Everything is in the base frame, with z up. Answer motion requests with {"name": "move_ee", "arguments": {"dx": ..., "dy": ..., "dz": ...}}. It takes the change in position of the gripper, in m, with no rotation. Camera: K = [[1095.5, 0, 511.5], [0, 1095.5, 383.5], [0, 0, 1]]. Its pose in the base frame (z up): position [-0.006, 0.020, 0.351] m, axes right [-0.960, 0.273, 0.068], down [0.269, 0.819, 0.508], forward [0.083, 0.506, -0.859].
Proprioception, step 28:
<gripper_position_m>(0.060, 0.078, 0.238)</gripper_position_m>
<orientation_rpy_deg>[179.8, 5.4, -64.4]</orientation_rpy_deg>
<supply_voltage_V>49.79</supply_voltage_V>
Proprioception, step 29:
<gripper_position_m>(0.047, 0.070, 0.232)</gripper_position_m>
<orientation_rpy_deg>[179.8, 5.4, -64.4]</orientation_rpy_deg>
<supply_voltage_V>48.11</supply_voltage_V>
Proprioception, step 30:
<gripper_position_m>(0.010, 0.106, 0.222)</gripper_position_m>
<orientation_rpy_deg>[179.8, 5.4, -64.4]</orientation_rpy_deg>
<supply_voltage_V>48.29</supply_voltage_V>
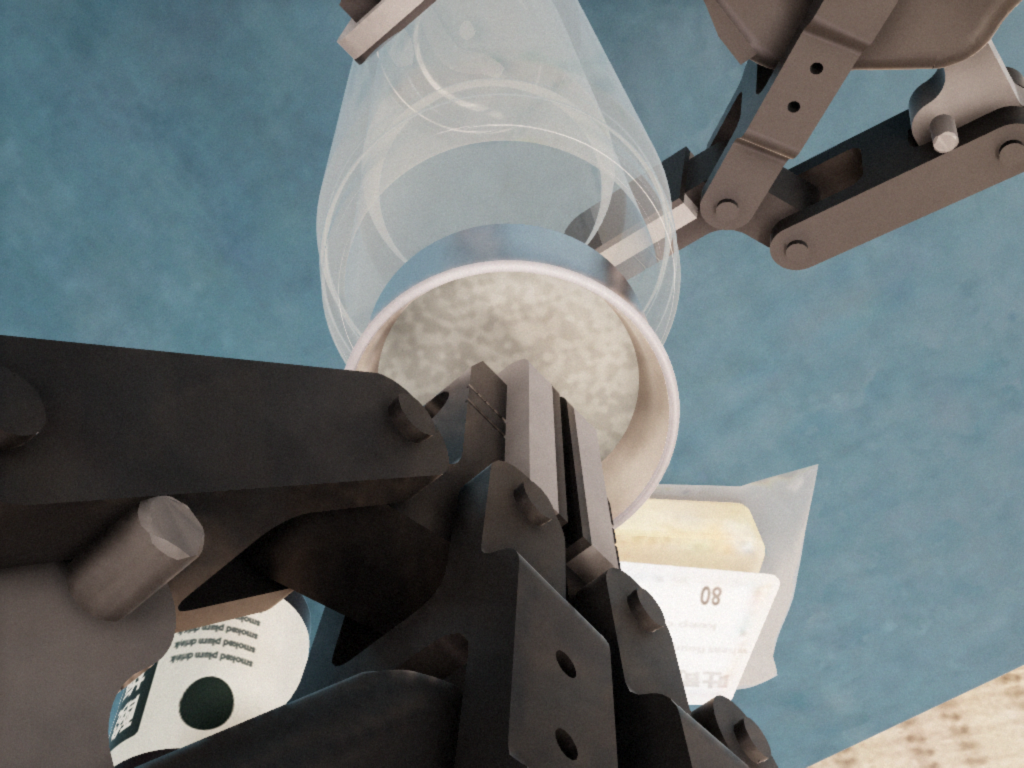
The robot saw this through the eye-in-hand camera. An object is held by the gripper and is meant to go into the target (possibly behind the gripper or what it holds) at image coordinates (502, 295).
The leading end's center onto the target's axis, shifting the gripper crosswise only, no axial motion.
{"name": "move_ee", "arguments": {"dx": -0.002, "dy": -0.007, "dz": 0.000}}
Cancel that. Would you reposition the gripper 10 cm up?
{"name": "move_ee", "arguments": {"dx": 0.000, "dy": 0.000, "dz": 0.100}}
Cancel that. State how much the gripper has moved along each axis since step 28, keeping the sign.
(-0.050, 0.028, -0.016)
